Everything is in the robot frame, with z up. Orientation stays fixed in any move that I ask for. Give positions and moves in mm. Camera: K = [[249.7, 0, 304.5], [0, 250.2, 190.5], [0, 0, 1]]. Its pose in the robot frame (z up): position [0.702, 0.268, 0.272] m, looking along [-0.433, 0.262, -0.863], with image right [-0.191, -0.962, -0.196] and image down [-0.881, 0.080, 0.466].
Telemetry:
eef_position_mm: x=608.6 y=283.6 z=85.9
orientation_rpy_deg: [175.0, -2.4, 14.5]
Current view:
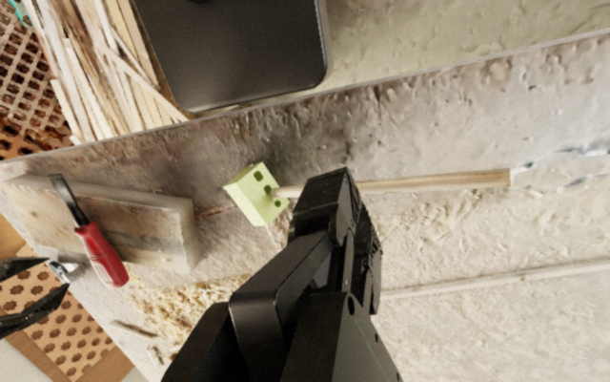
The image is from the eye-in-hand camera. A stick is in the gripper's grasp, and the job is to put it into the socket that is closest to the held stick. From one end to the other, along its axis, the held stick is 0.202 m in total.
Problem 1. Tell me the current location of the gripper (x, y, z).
x=608.6 y=283.6 z=85.9
